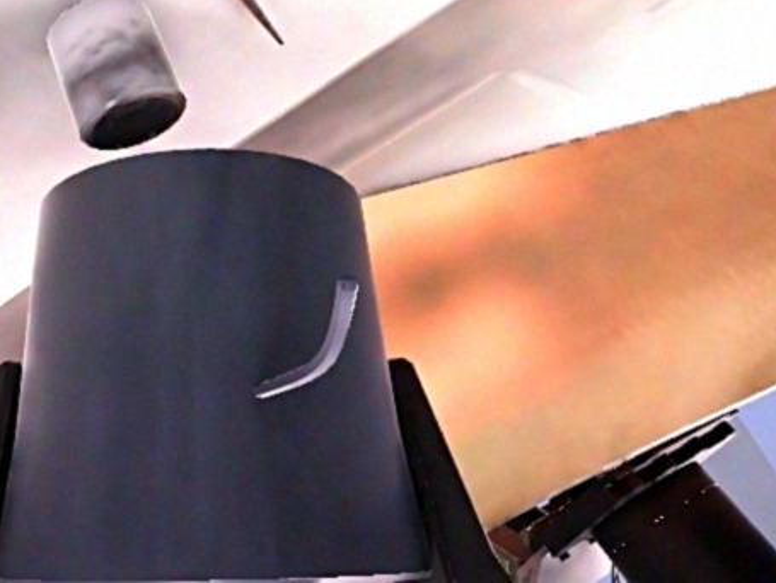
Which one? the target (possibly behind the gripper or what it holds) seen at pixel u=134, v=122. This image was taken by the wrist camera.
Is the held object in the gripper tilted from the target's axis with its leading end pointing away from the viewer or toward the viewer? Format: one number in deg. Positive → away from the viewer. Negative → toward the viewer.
4
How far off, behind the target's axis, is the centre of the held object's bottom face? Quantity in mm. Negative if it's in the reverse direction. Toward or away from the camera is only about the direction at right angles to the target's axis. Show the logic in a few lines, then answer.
Leading end at (199, 217), target at (134, 122)
Gap along the axis ≈ 13.9 mm
Pushed straight on, it lands at (170, 145)
Its miss has a component of 33.8 px away from the viewer
Scale that way ≈ 2.52 px/mm
Offset = 33.8 / 2.52 = 13.4 mm
Answer: 13.4
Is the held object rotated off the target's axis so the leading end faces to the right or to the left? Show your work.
Leading end at (199, 217)
50 mm back along its center line: (210, 575)
If it were straight, that would be at (332, 548)
The difference has a component of 122.9 px to the left
At about 7.51 px/mm, that's 122.9 / 7.51 = 16.4 mm
Its rear end leans asin(16.4 / 50) = 19° that way, so its leading end points to the right
Answer: Right
